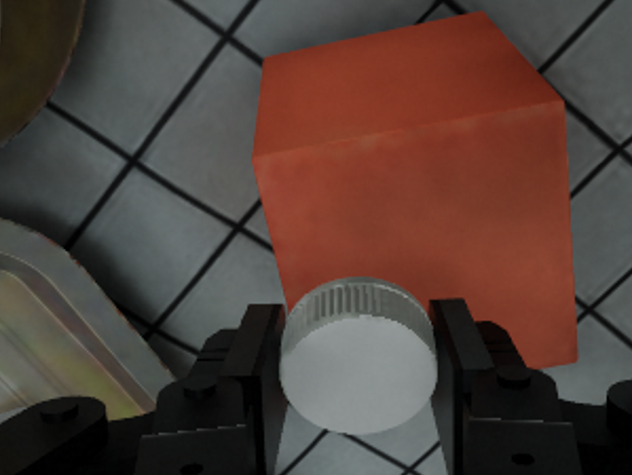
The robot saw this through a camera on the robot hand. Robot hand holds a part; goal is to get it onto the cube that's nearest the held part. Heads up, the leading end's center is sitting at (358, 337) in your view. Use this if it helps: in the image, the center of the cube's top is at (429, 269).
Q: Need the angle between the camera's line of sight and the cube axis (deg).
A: 34
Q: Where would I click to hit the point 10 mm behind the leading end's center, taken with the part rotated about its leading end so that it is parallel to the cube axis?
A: (362, 370)
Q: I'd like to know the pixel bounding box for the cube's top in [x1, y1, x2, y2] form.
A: [248, 98, 579, 411]
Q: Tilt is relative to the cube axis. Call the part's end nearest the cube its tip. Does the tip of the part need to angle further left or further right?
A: Further left
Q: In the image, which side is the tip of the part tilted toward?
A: Right
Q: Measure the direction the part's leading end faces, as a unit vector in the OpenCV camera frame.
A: [-0.03, -0.48, 0.88]
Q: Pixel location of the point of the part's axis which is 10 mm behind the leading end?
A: (359, 371)
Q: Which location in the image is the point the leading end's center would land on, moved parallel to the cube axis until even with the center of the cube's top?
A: (350, 273)
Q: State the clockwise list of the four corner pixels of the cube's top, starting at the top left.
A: (248, 154), (571, 98), (579, 364), (311, 411)
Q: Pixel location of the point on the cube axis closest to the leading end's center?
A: (448, 332)
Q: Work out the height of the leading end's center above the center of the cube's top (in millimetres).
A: 23.4
